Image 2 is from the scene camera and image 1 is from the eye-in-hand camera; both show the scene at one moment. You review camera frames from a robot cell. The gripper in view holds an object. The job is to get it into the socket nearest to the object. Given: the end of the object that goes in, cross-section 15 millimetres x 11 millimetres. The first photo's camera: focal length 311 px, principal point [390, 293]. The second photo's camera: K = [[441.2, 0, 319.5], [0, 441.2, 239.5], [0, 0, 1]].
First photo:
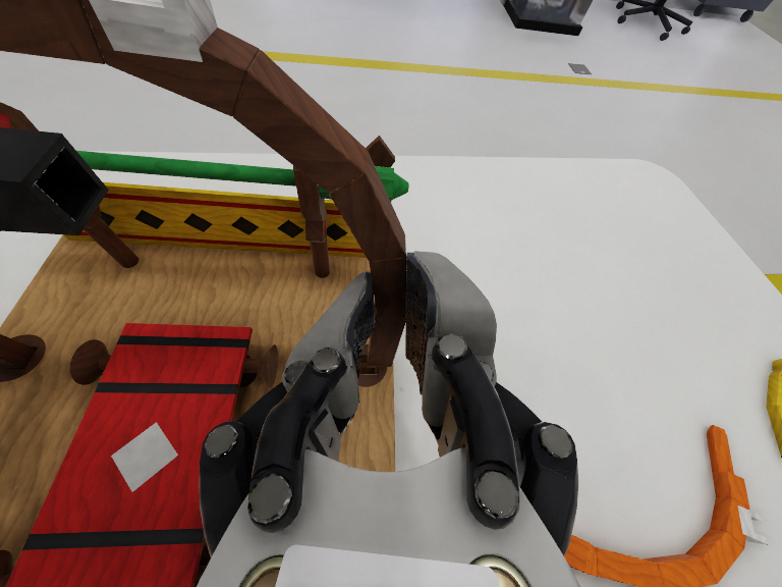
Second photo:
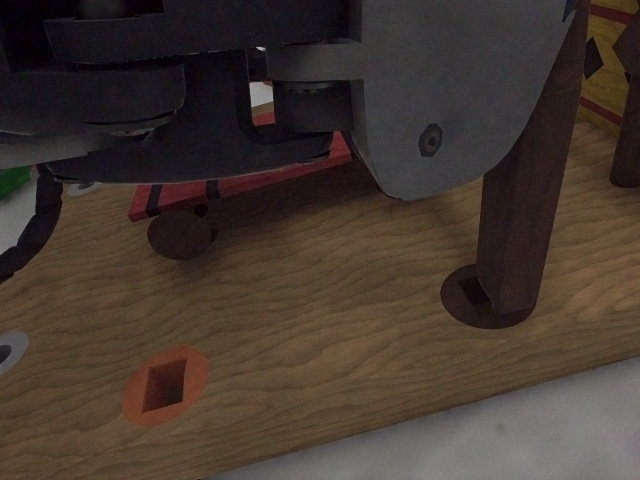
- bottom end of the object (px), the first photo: [379, 360]
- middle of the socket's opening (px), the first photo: [365, 364]
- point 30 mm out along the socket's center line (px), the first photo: [368, 348]
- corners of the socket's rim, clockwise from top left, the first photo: [353, 355], [378, 356], [377, 374], [352, 373]
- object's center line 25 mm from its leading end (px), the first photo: [382, 343]
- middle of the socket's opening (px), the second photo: [486, 293]
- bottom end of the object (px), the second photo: [503, 295]
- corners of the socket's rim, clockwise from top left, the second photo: [458, 281], [493, 272], [518, 306], [479, 317]
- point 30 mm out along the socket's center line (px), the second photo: [488, 217]
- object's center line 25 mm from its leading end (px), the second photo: [513, 226]
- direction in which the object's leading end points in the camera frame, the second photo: [0.15, 0.78, 0.61]
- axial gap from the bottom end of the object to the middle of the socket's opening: 7 mm
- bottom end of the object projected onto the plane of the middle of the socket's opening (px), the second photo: [502, 311]
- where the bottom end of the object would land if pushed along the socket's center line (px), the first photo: [378, 363]

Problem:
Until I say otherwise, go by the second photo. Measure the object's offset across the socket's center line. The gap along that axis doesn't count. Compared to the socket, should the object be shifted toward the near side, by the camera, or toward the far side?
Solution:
Toward the far side, 7 mm.

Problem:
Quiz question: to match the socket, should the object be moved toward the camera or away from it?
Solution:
Away from it

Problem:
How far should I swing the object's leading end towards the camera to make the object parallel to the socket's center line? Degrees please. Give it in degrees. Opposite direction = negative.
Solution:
-2

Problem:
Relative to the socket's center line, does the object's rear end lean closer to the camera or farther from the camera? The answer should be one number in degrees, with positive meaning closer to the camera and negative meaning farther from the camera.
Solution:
-2

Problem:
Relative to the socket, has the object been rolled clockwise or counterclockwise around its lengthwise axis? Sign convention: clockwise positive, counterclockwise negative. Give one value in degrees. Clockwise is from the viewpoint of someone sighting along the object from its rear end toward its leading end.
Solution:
1

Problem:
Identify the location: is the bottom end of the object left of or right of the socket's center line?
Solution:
right

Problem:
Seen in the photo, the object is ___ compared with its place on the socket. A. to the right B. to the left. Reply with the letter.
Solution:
A

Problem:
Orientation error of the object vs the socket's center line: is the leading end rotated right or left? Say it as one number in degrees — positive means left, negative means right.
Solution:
3

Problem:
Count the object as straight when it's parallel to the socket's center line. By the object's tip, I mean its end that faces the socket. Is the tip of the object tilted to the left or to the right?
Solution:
The tip is tilted to the left.
